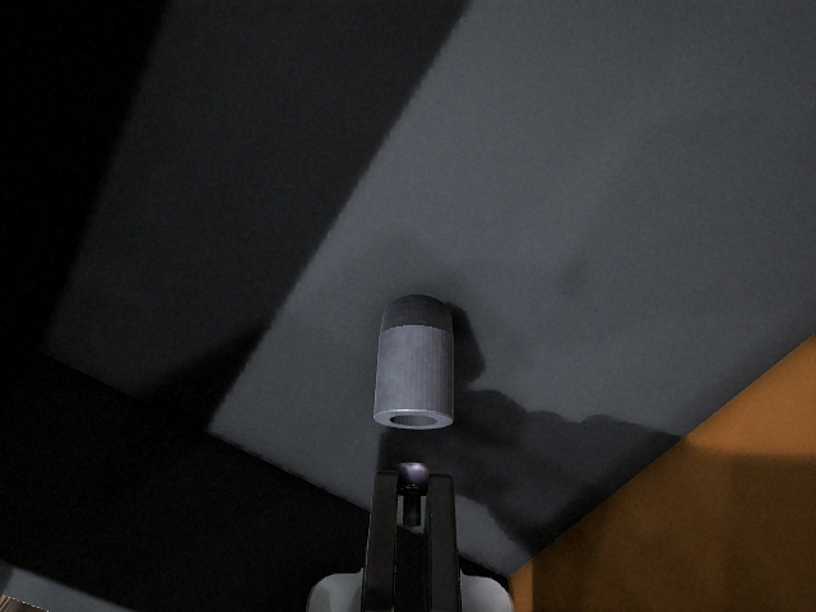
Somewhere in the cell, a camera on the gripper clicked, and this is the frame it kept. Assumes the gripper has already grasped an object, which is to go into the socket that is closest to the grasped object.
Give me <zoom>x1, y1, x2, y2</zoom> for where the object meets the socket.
<zoom>340, 410, 490, 560</zoom>
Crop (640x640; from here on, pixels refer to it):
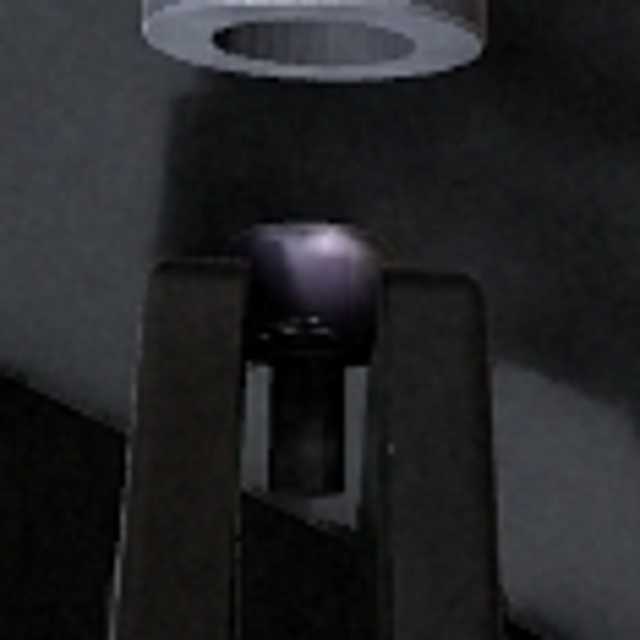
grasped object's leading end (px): (310, 235)
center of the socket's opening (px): (313, 43)
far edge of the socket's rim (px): (312, 66)
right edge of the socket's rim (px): (417, 47)
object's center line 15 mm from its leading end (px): (306, 475)
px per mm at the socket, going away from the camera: 3.2
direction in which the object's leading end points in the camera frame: [0.02, -0.88, 0.48]
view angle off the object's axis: 79°
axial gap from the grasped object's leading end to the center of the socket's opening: 12 mm
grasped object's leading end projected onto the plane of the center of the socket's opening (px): (316, 51)
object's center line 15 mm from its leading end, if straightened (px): (302, 476)
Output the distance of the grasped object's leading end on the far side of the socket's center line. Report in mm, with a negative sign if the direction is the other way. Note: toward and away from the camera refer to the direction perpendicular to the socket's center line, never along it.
2
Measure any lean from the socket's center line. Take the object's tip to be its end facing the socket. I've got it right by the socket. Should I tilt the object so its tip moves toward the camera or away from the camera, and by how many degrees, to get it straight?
Tip toward the camera, 3°
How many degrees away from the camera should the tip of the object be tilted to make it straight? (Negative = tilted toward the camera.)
-3°
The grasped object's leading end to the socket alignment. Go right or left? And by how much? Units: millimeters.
0 mm
